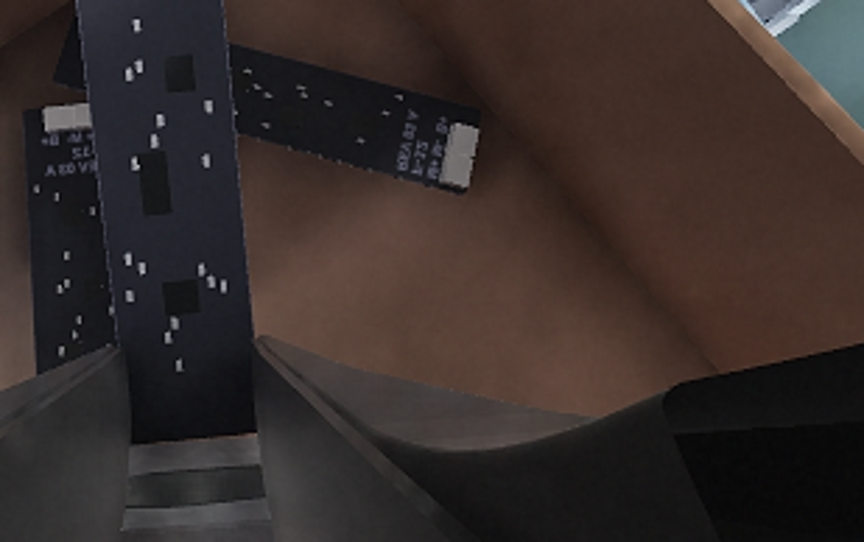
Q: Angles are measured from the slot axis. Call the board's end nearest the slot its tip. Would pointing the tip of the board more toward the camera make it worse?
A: No

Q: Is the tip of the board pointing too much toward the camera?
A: No

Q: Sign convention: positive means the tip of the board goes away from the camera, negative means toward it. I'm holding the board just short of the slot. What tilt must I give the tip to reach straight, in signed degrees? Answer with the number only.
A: -2.9

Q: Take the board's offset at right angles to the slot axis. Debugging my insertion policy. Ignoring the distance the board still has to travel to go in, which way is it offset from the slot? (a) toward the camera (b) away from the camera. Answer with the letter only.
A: b

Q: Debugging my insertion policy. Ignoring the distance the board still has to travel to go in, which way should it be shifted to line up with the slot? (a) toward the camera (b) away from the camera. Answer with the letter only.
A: a
